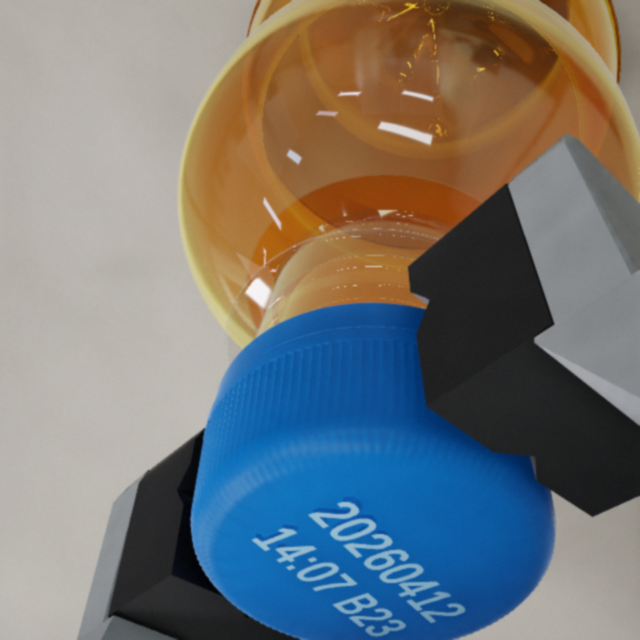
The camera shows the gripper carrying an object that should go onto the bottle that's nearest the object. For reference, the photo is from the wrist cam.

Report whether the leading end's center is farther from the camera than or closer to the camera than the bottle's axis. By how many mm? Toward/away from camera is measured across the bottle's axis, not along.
Closer, 0.3 mm
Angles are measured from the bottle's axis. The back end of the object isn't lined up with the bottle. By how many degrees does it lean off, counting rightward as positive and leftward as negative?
+6°
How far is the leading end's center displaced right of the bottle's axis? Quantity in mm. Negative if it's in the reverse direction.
-0.3
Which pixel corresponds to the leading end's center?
(370, 423)
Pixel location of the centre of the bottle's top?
(378, 393)
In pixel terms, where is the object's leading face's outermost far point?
(356, 518)
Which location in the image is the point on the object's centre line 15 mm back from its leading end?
(370, 572)
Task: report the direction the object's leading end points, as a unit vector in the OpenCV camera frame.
[0.06, -0.62, 0.78]
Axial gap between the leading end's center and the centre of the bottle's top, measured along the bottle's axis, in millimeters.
4.4 mm
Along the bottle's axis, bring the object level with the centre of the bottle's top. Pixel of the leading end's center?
(375, 391)
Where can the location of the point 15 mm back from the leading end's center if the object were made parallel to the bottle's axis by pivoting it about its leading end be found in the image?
(348, 568)
